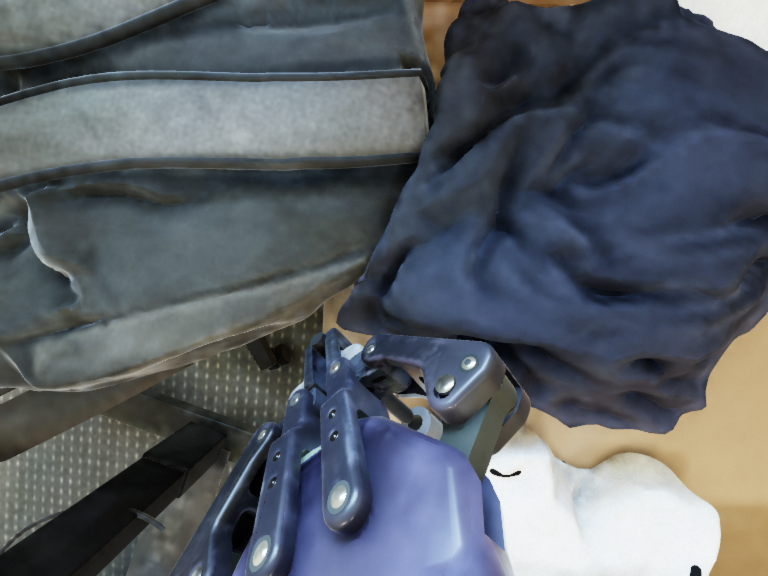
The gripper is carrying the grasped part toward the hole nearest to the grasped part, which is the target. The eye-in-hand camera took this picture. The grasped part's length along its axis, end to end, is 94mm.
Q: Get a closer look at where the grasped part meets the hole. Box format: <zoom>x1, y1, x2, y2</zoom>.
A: <zoom>360, 370, 460, 470</zoom>
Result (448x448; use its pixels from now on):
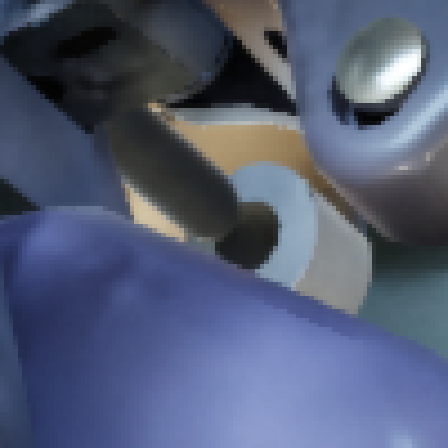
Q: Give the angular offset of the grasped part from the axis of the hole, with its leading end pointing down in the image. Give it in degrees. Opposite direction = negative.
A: -1
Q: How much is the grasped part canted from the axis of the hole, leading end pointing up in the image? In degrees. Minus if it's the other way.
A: 1
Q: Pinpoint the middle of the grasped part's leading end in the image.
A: (217, 213)
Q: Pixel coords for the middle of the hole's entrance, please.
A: (247, 236)
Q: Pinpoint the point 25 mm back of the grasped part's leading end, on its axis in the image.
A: (126, 135)
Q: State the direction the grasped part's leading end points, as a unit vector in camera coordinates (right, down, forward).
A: [0.58, 0.67, 0.47]
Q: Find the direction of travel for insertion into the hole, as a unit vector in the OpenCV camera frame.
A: [0.58, 0.68, 0.45]
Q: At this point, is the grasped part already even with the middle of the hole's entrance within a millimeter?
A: no
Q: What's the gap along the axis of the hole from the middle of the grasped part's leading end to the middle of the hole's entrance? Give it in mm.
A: 5 mm
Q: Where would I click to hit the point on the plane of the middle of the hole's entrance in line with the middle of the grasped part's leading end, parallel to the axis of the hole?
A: (235, 230)
